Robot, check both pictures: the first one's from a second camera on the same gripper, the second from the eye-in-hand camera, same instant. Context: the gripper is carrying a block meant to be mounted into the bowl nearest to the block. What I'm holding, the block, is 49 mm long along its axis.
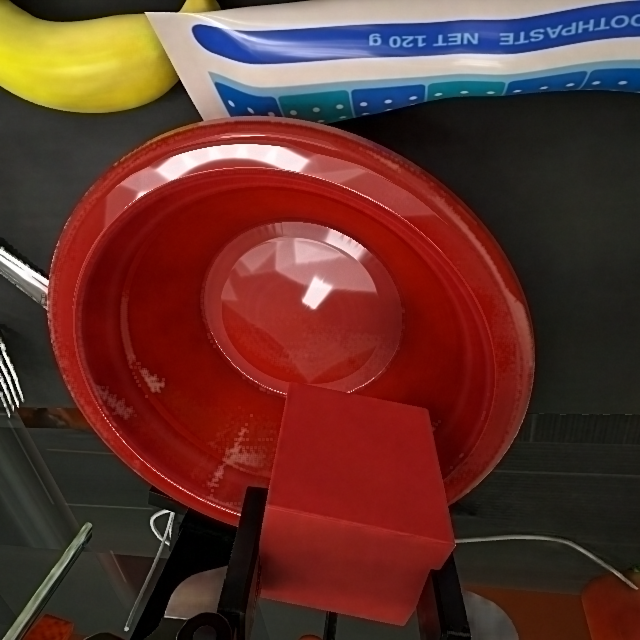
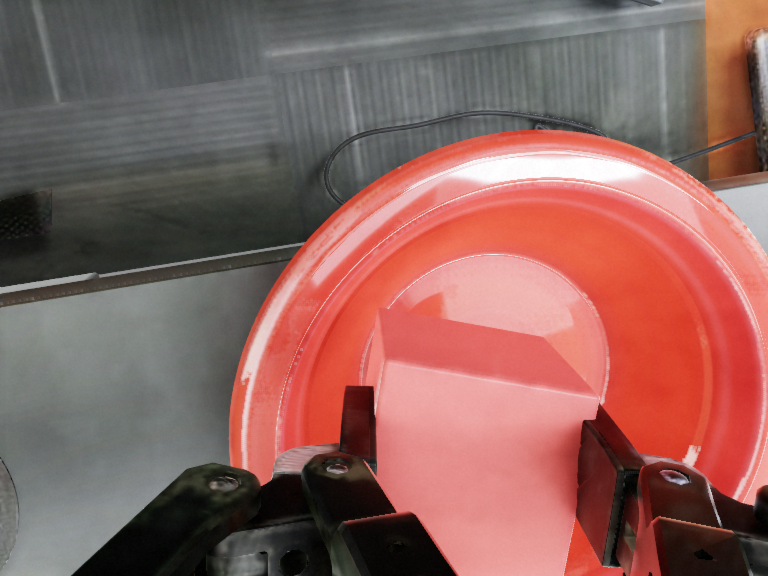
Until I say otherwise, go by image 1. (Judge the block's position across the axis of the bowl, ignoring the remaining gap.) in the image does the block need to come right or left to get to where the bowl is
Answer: left
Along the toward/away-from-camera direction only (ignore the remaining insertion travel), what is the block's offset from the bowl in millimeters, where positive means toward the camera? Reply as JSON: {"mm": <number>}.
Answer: {"mm": -9}
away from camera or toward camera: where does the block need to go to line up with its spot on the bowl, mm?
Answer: toward camera, 9 mm
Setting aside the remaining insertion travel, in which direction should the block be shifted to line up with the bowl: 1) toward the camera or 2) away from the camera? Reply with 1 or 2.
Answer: 1
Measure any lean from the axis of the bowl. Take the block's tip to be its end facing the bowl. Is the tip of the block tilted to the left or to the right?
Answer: The tip is tilted to the left.
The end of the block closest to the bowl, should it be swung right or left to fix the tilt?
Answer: It should be swung right.
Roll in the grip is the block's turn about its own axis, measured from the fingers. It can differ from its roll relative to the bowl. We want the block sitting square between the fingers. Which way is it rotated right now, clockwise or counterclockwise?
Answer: Right now it's rotated clockwise, by 8°.
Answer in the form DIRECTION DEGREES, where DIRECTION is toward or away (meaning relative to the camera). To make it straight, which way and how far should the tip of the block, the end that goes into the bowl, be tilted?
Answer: away 3
